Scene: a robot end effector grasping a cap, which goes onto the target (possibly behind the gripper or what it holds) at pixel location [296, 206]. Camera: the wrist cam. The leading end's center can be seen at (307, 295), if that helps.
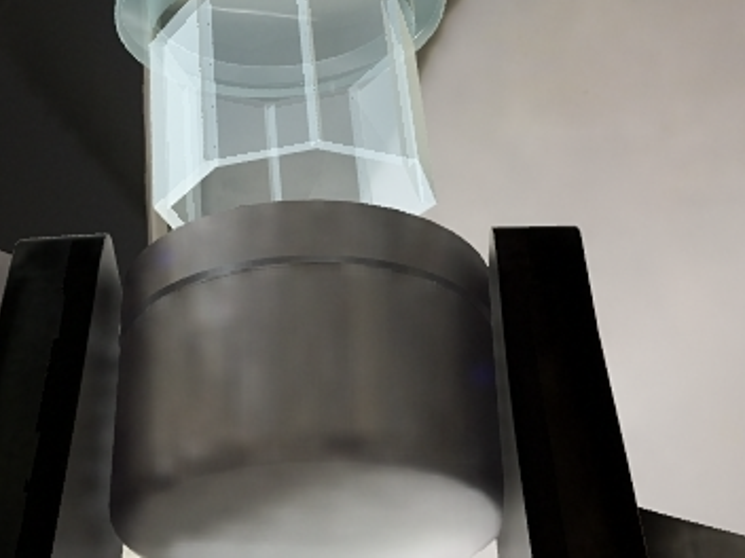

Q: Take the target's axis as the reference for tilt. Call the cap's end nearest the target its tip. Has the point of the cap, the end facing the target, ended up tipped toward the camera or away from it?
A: Away from it

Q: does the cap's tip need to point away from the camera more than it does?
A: no

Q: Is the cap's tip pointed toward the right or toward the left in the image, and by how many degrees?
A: Toward the right, 3°

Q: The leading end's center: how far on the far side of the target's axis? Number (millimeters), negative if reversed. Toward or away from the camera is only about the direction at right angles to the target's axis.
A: -3

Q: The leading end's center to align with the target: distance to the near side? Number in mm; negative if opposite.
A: -3
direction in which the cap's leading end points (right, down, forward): [-0.01, -0.78, 0.63]
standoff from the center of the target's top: 10 mm
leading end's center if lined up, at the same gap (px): (304, 308)
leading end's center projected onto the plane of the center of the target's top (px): (298, 191)
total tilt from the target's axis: 9°
